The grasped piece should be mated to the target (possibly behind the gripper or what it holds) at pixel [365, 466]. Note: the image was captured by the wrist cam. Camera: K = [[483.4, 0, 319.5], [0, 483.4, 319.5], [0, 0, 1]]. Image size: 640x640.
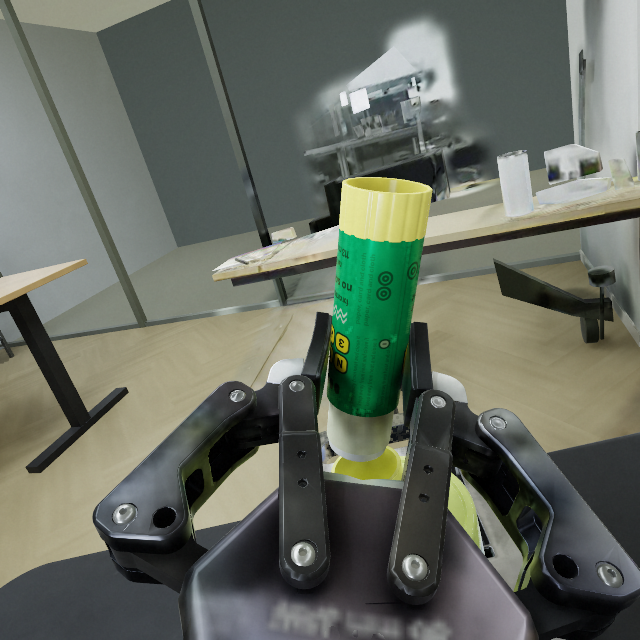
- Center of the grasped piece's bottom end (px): (357, 442)
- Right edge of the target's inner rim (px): (396, 457)
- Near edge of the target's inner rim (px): (371, 488)
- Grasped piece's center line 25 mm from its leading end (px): (362, 394)
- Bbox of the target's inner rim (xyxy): [334, 445, 397, 489]
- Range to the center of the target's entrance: 21.9 cm
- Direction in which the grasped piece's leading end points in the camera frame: [-0.06, 0.90, 0.43]

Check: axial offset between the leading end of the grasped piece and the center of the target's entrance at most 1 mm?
No
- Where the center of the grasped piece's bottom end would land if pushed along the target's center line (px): (362, 461)
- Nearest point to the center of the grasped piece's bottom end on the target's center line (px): (360, 447)
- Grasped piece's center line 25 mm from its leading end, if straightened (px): (343, 394)

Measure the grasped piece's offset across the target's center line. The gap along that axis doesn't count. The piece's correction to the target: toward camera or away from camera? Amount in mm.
Toward camera, 4 mm.

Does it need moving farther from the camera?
No.

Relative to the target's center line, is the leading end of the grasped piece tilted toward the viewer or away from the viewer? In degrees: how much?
6° away

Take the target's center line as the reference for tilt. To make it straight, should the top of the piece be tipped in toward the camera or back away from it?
It should be tipped 6 degrees back away from the camera.

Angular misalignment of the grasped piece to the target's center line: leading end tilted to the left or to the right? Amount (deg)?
18° left
